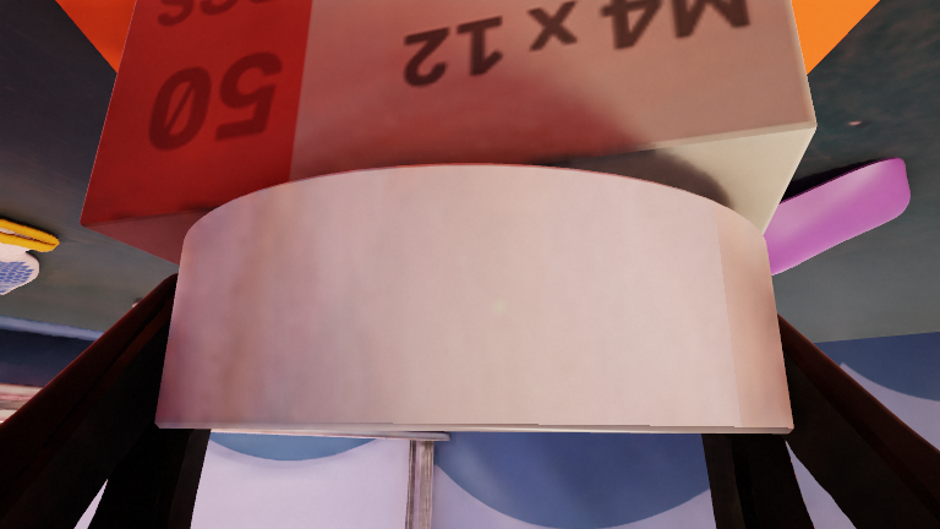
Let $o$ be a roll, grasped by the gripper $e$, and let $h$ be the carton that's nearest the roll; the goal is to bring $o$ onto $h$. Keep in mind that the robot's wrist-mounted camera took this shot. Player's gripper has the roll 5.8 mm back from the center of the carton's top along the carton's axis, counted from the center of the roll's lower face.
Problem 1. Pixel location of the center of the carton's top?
(441,252)
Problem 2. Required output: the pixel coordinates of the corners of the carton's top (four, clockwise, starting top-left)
(71,226), (824,125), (747,273), (274,306)
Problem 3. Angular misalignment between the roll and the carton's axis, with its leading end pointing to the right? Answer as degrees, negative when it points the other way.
0
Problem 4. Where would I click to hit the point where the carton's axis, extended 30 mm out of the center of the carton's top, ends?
(435,432)
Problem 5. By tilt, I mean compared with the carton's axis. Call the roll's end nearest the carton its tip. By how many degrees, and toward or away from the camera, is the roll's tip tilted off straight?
2 degrees, toward the camera.
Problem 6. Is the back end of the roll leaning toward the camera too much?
No
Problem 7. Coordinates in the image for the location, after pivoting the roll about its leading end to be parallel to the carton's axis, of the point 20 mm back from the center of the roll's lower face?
(472,403)
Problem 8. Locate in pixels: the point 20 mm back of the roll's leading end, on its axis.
(473,403)
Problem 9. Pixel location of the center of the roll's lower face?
(473,280)
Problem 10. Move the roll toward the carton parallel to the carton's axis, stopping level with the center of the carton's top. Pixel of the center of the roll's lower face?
(474,247)
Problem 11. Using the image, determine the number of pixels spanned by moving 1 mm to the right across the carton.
5.8
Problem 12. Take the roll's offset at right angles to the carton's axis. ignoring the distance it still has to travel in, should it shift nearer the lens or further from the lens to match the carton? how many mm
further from the lens, 2.4 mm
